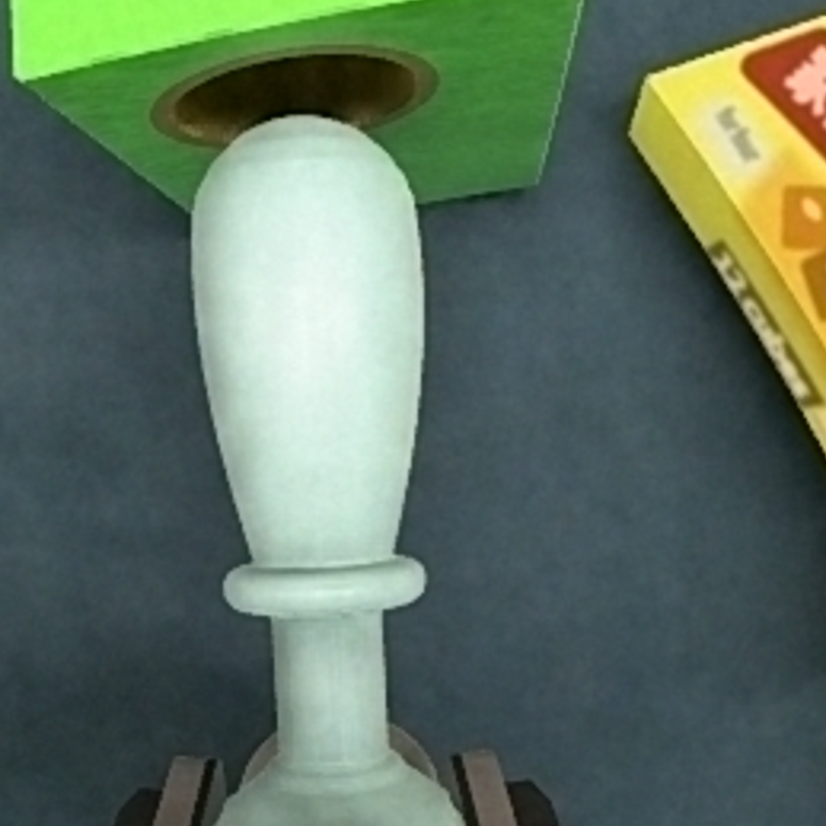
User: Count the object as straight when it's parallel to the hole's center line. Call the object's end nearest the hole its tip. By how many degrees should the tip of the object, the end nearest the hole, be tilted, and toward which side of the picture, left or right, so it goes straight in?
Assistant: 4° to the left
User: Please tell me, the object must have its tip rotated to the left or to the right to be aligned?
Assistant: To the left.
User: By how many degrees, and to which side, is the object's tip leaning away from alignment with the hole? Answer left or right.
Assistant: 4 degrees, right
